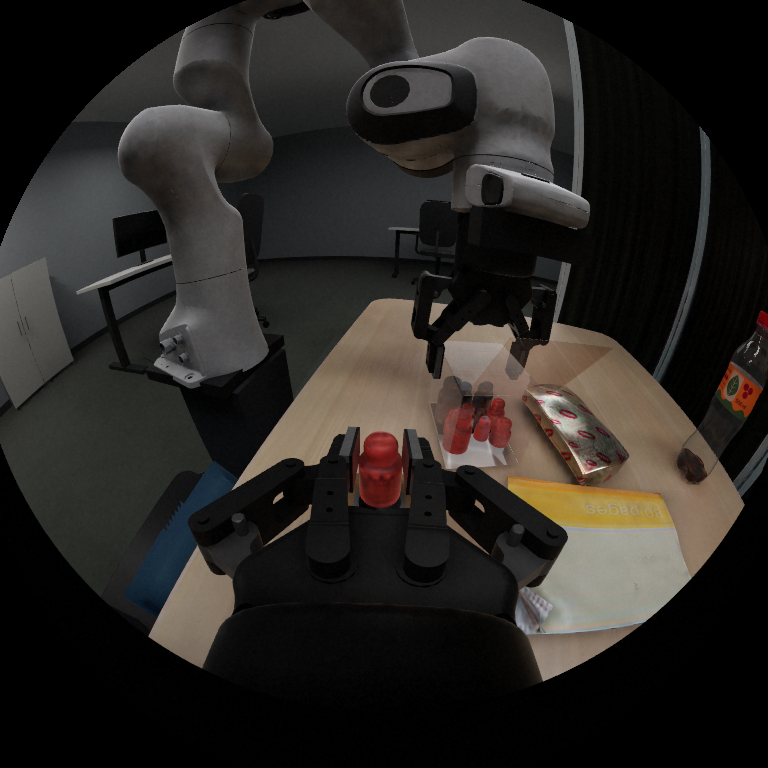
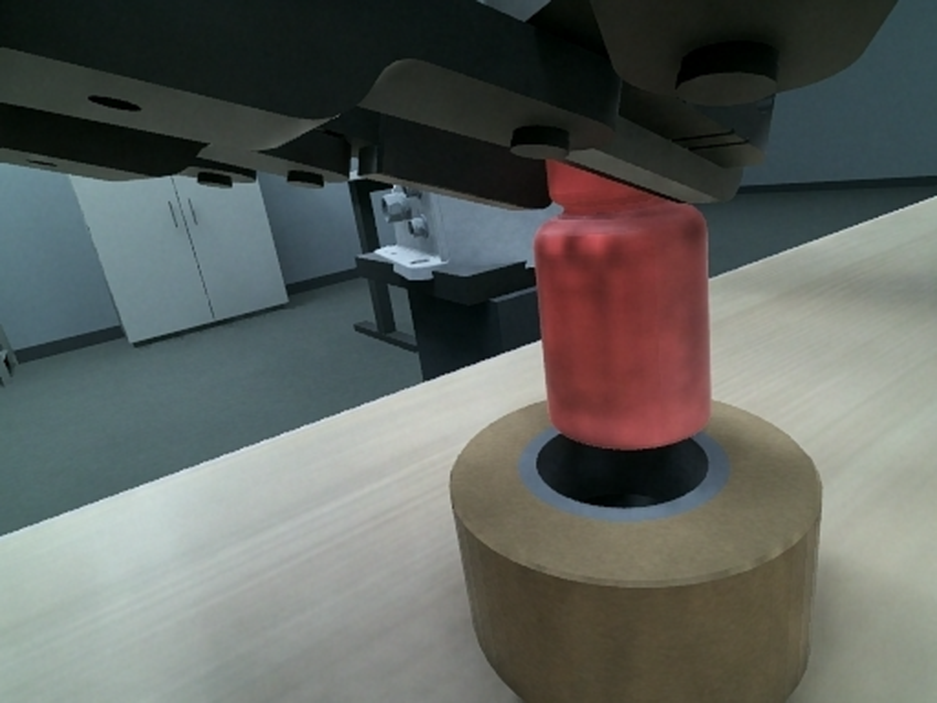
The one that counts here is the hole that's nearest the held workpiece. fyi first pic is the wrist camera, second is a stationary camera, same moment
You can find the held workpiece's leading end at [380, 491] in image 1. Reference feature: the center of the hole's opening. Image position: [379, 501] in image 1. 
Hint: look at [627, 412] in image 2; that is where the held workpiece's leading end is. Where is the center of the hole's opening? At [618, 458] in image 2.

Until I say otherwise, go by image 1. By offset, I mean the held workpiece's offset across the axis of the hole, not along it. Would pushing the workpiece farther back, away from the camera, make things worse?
Yes
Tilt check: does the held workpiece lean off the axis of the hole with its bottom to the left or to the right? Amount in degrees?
0°
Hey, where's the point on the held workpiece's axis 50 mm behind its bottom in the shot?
[381, 443]
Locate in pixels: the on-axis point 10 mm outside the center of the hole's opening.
[380, 494]
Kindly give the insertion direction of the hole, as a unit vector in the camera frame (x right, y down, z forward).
[-0.03, 0.84, 0.55]
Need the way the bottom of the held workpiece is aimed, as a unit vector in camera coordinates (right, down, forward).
[-0.02, 0.84, 0.54]
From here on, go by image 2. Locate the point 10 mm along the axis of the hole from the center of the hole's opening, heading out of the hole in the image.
[615, 409]
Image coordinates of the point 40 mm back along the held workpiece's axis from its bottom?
[613, 191]
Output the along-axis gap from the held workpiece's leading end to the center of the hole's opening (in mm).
8 mm
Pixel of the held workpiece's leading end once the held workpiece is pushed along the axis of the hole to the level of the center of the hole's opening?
[629, 450]
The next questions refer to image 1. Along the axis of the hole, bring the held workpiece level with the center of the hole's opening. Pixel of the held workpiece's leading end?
[379, 497]
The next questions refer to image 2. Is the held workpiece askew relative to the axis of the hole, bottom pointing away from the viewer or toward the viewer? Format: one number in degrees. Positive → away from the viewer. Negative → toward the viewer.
0
